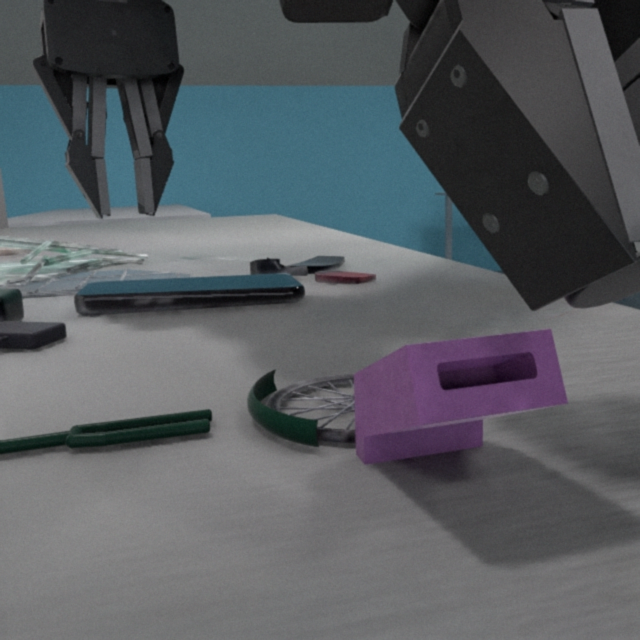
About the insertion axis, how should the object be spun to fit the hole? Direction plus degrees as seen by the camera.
CW 6°
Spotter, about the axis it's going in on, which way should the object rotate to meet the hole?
Clockwise
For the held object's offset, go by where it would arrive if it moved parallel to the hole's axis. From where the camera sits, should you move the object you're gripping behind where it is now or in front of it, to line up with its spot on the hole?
In front
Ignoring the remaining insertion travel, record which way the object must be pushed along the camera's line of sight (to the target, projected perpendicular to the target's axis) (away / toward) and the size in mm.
Toward, 7 mm
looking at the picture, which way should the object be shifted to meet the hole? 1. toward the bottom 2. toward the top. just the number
1
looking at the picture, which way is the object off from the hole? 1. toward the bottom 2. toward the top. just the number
2
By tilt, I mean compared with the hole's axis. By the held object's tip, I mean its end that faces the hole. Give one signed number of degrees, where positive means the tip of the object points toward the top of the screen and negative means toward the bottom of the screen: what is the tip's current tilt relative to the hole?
-12
